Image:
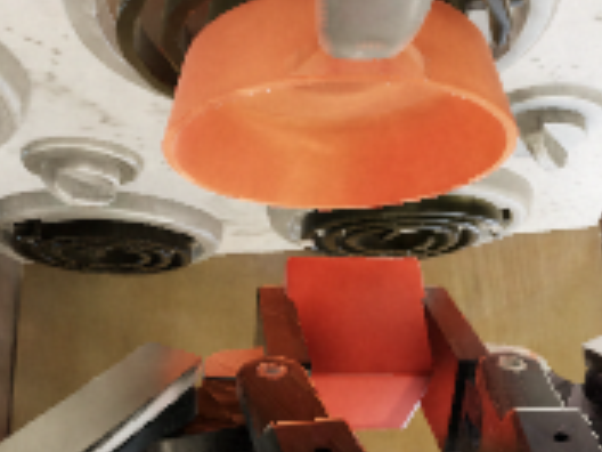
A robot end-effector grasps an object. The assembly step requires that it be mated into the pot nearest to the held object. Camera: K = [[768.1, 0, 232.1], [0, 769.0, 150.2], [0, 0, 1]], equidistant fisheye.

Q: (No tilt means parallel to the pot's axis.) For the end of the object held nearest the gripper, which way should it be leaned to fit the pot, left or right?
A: left
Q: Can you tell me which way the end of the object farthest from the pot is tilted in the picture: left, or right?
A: Right
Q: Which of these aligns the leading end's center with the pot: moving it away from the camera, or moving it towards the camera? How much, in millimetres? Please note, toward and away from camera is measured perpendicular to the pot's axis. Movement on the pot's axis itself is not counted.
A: Hard to tell from this view: probably between 0.0 mm and 11.0 mm away. A closer look or another angle would help.
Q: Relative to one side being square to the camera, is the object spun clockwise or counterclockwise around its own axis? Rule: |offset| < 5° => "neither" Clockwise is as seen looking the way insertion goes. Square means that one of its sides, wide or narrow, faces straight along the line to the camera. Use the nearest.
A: clockwise
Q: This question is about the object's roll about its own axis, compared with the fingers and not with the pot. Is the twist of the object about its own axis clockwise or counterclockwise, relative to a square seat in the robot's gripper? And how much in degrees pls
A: clockwise, 1°
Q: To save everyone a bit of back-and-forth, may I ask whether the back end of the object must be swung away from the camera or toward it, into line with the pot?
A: Away
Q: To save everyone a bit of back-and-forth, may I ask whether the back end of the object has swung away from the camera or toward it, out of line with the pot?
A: Toward
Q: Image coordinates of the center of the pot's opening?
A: [341, 156]
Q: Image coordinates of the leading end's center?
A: [343, 291]
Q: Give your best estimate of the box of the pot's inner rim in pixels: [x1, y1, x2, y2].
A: [173, 83, 505, 205]
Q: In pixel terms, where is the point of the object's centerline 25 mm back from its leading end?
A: [352, 388]
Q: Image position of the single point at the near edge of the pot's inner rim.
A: [338, 82]
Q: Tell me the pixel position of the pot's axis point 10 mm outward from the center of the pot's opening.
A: [342, 194]
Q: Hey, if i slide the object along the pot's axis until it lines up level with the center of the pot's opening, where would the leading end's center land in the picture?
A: [340, 151]
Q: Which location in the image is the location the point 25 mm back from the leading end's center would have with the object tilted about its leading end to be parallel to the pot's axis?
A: [344, 399]
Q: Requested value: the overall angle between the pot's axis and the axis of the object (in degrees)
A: 22°
